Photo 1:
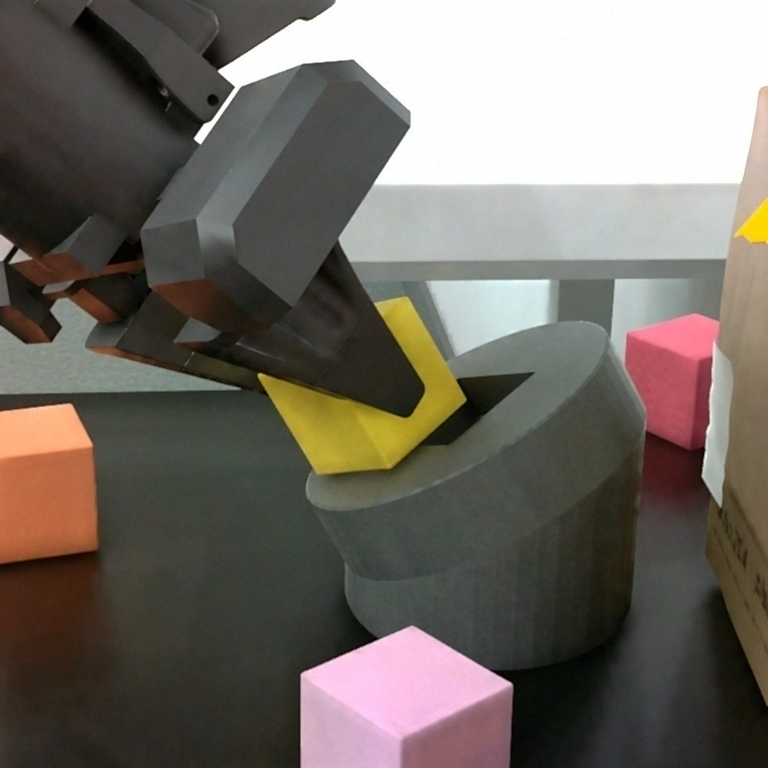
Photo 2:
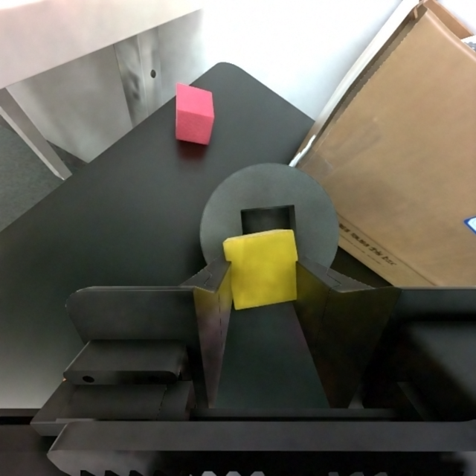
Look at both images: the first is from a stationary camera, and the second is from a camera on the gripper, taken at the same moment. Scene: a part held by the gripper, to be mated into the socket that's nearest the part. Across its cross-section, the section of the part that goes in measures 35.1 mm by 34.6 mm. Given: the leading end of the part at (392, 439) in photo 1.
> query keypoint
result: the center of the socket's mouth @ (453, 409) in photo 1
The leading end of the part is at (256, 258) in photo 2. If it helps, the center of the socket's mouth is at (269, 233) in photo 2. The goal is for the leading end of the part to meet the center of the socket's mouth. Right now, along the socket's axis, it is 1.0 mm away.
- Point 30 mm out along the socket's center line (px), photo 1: (404, 320)
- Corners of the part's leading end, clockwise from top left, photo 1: (318, 478), (393, 410), (468, 400), (391, 470)
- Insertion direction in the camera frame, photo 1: [0.47, 0.84, 0.27]
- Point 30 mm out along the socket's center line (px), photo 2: (279, 234)
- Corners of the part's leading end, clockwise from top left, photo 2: (227, 238), (277, 229), (285, 278), (235, 286)
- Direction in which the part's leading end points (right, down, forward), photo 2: [0.01, -0.06, 1.00]
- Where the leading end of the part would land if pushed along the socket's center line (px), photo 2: (256, 258)
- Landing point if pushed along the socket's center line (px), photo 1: (394, 442)
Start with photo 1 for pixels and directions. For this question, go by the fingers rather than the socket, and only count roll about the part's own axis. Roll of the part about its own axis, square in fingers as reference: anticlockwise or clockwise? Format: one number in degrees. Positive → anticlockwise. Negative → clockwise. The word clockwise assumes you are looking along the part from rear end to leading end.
10
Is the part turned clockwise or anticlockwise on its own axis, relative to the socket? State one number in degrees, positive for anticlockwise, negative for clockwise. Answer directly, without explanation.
5
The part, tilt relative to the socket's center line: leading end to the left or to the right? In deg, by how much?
1° right
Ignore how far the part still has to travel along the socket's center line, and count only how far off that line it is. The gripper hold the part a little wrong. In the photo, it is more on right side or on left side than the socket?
Left side
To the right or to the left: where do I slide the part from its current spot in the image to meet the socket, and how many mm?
To the right, 19.3 mm
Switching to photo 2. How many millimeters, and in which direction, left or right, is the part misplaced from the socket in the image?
9.2 mm, left
